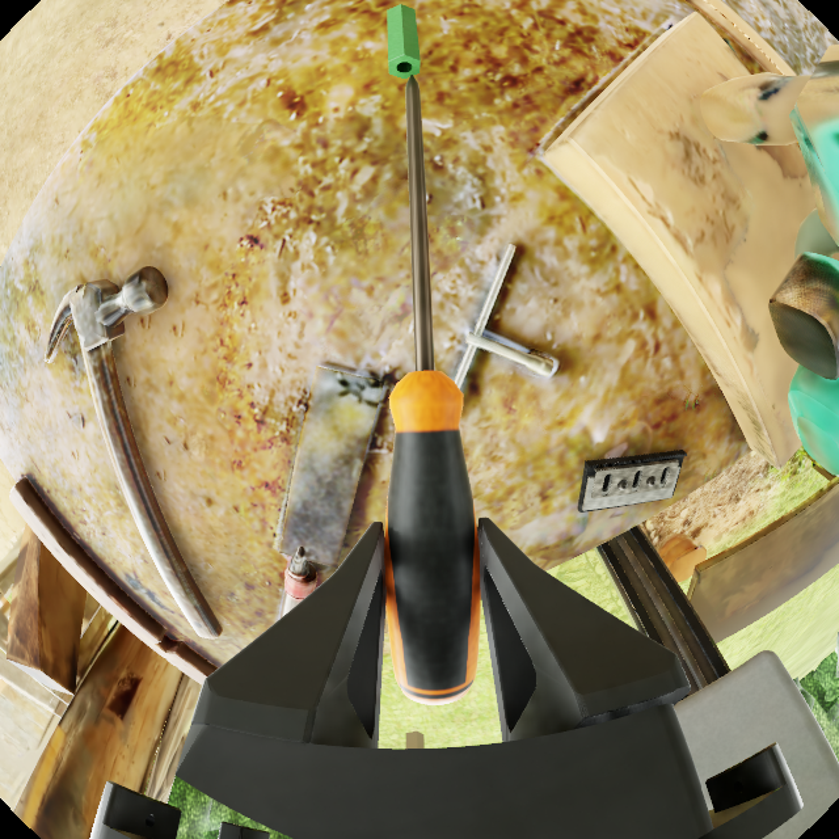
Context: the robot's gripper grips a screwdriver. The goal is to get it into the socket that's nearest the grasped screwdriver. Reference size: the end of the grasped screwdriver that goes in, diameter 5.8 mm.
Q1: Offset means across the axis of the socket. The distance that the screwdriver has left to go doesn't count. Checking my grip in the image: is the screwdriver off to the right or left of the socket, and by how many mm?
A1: Right, 2.8 mm

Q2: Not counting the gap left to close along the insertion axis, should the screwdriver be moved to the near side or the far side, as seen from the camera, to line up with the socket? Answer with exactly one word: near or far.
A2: near

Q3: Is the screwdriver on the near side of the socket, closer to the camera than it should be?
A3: No

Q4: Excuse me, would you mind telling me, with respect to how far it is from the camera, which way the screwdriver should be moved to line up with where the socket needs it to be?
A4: Nearer the camera
